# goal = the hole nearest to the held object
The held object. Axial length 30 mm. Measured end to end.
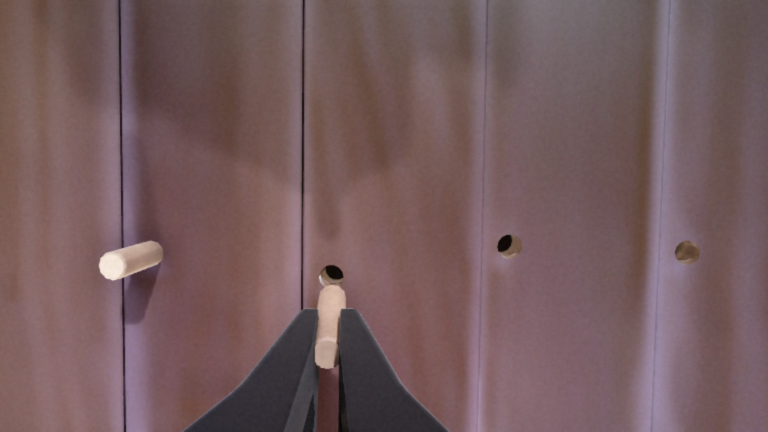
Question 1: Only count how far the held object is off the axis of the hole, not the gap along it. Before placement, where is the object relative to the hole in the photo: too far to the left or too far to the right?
It's too far to the right.

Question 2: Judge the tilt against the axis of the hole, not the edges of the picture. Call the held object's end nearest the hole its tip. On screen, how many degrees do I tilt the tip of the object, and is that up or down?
6°, down

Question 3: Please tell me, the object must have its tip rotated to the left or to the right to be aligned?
To the right.

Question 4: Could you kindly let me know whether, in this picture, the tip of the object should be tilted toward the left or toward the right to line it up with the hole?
The tip should be tilted toward the right.

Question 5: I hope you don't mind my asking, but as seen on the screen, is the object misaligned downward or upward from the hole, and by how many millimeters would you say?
Downward, 2 mm
